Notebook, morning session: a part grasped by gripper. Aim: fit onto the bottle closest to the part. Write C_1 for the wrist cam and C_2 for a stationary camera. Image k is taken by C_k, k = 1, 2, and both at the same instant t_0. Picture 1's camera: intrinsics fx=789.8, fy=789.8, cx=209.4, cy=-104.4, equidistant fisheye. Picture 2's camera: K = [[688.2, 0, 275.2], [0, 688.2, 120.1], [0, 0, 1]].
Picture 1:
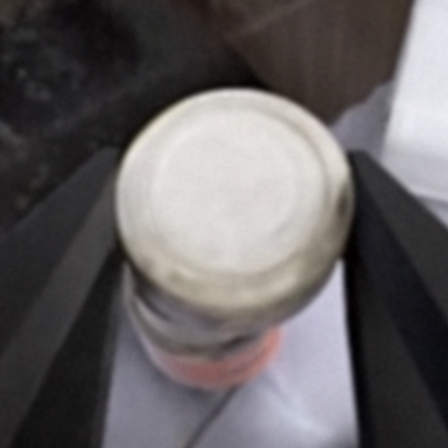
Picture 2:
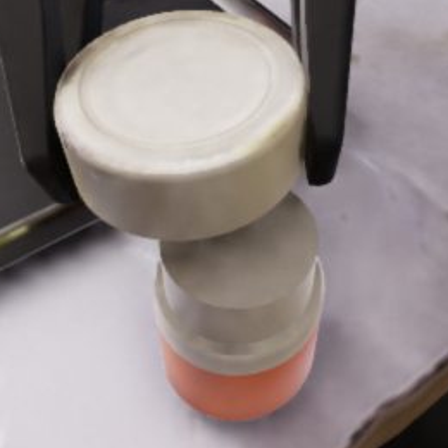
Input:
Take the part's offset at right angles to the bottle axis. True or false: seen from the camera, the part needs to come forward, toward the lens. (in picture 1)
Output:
False

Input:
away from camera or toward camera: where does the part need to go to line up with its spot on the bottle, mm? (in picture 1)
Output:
away from camera, 4 mm

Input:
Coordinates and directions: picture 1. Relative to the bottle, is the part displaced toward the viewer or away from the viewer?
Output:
Toward the viewer

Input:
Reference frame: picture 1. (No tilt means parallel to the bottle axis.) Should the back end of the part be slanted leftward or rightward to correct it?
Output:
It should be slanted leftward.

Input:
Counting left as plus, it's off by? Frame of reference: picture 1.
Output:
-6 mm
